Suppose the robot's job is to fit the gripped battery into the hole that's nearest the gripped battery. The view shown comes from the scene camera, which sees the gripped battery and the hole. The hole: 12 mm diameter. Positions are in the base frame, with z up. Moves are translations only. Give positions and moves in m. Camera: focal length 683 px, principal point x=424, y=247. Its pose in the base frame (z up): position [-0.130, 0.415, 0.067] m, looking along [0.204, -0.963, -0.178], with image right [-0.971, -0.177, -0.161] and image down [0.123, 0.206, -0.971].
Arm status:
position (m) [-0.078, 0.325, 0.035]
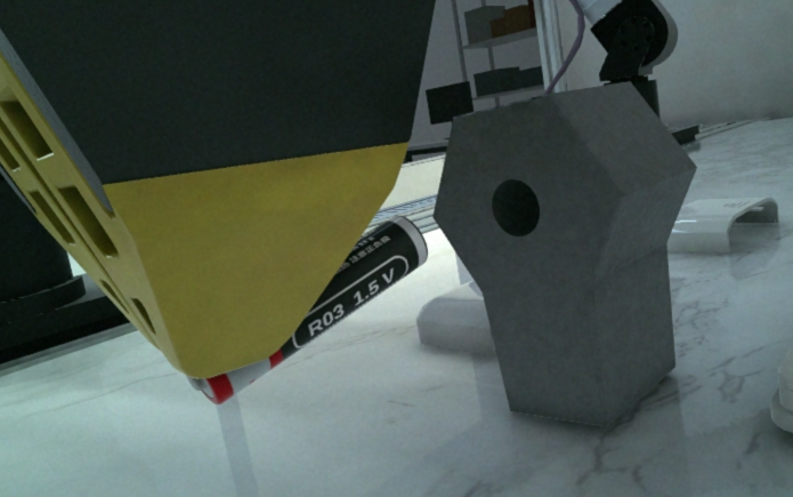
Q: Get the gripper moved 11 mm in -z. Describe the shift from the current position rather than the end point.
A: [0.000, 0.000, -0.011]
